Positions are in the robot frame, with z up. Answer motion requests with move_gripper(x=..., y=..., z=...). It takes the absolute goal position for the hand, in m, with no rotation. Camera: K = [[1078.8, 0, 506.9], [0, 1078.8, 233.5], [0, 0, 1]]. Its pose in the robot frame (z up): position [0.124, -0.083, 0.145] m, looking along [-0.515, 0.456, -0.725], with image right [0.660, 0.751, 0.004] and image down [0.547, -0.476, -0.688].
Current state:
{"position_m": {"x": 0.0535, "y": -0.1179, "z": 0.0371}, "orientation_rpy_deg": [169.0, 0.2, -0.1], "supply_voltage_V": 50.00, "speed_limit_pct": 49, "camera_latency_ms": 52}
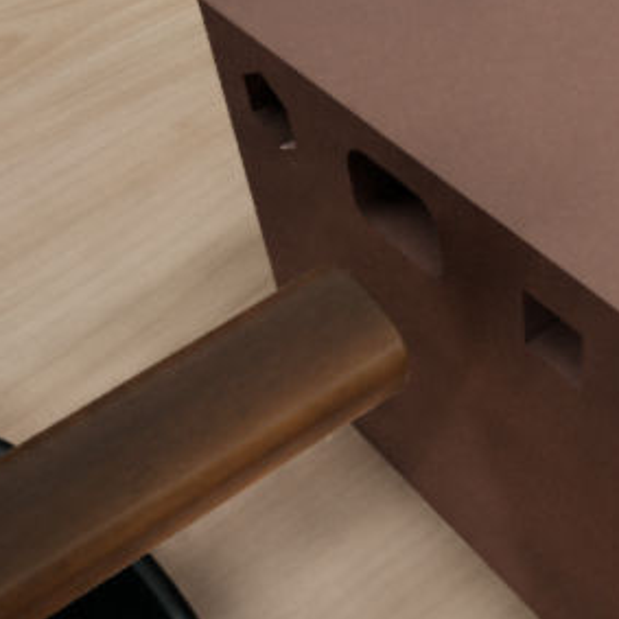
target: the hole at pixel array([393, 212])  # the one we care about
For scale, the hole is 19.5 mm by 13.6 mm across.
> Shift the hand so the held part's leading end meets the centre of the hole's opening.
move_gripper(x=0.0413, y=-0.1060, z=0.0375)
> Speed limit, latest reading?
49%
